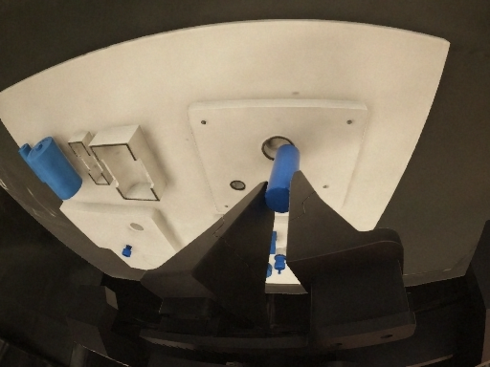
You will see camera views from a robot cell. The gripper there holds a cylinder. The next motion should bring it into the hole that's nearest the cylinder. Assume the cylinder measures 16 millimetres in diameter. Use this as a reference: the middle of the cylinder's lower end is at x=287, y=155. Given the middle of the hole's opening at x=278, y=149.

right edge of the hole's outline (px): x=292, y=149
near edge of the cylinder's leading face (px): x=288, y=143
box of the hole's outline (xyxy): [264, 138, 292, 159]
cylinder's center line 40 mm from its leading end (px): x=282, y=189
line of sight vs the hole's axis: 41.5°
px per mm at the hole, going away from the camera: 1.1
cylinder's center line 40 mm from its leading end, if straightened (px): x=288, y=206
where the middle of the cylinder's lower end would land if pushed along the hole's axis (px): x=287, y=149
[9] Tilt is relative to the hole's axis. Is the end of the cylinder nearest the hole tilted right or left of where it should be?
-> right
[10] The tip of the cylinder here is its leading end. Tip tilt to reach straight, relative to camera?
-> 16.8° toward the camera.
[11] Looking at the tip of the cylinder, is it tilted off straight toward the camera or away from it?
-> Away
